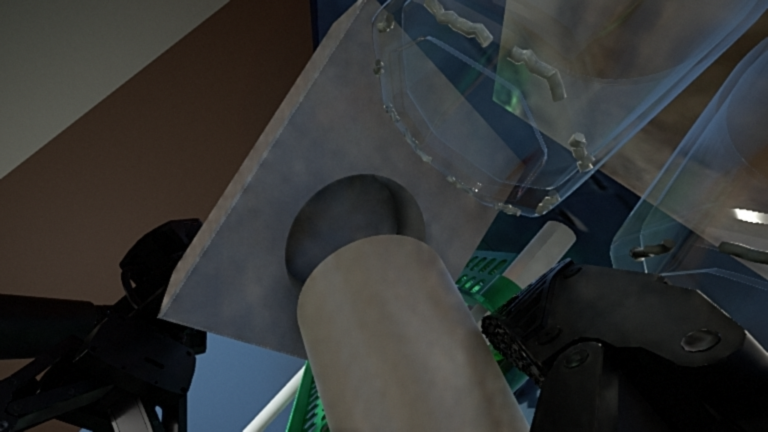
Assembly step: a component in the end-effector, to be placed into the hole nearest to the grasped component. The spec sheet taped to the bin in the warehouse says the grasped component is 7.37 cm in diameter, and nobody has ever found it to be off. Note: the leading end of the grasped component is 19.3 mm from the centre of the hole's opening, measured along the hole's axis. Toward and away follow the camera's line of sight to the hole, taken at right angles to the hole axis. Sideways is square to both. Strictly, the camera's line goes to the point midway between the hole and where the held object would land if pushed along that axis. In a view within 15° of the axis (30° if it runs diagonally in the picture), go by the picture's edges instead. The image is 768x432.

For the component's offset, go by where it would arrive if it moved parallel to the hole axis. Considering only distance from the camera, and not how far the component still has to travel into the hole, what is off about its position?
It is too far from the camera
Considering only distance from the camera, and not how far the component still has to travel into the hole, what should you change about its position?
Move it closer to the camera
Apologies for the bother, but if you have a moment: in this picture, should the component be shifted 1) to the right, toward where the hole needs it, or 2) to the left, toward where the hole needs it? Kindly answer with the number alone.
1
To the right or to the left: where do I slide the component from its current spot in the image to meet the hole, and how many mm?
To the right, 13 mm
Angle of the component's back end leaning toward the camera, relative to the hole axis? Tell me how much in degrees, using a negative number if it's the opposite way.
-3
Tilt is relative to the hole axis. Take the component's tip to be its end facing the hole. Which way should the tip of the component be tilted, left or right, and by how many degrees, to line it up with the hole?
Left, 13 degrees
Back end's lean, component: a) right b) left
b
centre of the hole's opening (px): (362, 248)
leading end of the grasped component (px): (376, 301)
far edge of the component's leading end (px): (415, 336)
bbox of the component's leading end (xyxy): [297, 234, 446, 358]
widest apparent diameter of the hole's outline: 152 px
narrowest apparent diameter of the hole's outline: 130 px
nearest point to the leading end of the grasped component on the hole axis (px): (378, 262)
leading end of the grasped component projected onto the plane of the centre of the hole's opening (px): (361, 284)
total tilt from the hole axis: 14°
